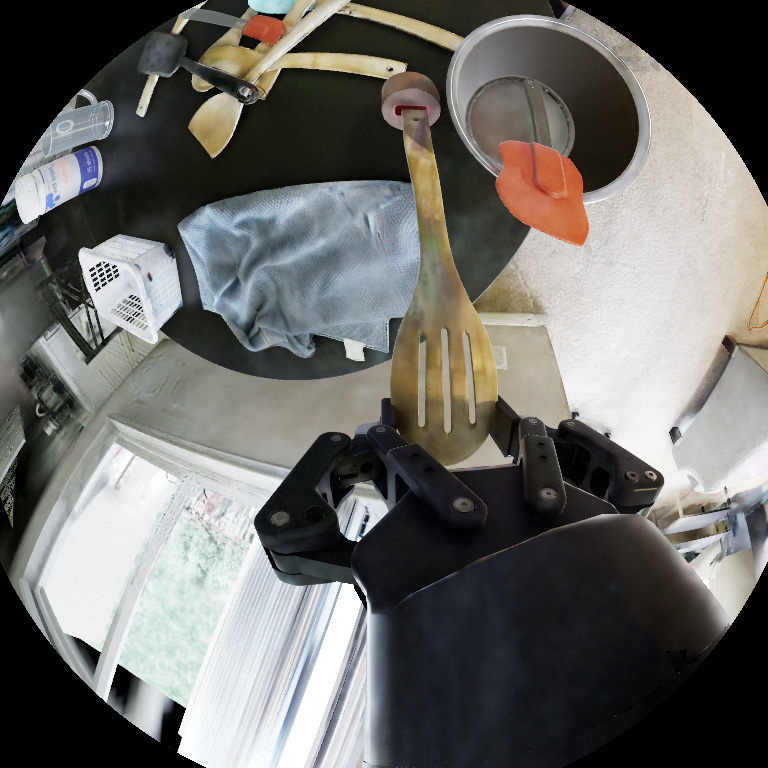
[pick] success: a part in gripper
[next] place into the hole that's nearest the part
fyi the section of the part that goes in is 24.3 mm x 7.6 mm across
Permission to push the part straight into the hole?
Not yet. Swing the part's back end 3 deg away from the viewer, pivoting on its leading end. Move the part 2.8 mm to the left. Then slide it straight in.
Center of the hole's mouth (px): (411, 110)
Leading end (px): (414, 111)
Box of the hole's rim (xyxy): [394, 105, 427, 116]
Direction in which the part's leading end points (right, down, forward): [-0.02, -0.99, 0.11]
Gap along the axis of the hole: 2.1 mm
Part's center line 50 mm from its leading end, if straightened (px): (418, 141)
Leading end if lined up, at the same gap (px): (411, 111)
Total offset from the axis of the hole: 2.8 mm
